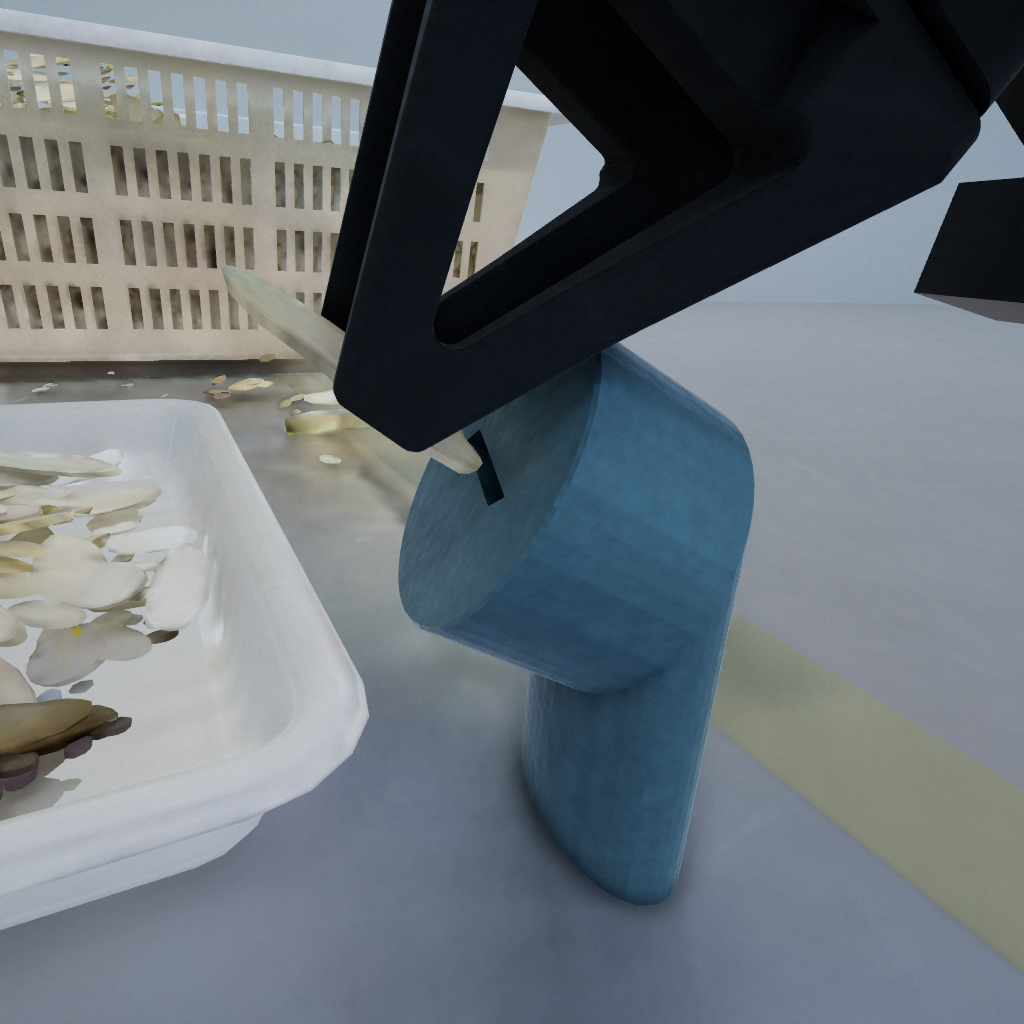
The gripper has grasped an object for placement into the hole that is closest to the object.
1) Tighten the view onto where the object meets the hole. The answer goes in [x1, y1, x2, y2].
[70, 60, 660, 650]
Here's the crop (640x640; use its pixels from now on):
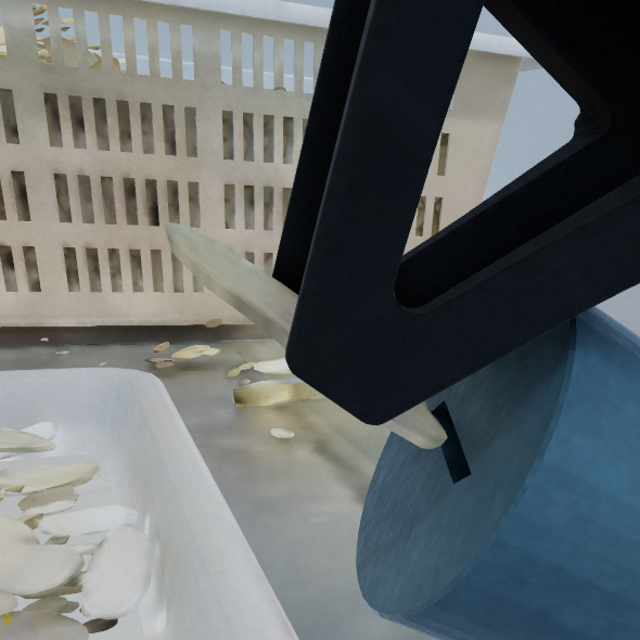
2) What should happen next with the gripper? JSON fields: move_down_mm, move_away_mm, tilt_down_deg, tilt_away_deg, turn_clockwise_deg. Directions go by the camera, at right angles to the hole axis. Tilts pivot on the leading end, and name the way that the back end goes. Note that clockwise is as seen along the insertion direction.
{"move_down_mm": 0.0, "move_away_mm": 0.0, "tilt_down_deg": 8, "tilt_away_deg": 5, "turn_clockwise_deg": 0}
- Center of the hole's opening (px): [449, 440]
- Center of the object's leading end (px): [442, 436]
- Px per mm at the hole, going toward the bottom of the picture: 6.4
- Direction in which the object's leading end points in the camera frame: [0.70, 0.51, 0.51]
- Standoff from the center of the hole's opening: 1.3 mm
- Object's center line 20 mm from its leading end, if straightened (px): [327, 376]
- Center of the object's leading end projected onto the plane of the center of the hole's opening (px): [448, 440]
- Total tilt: 10°
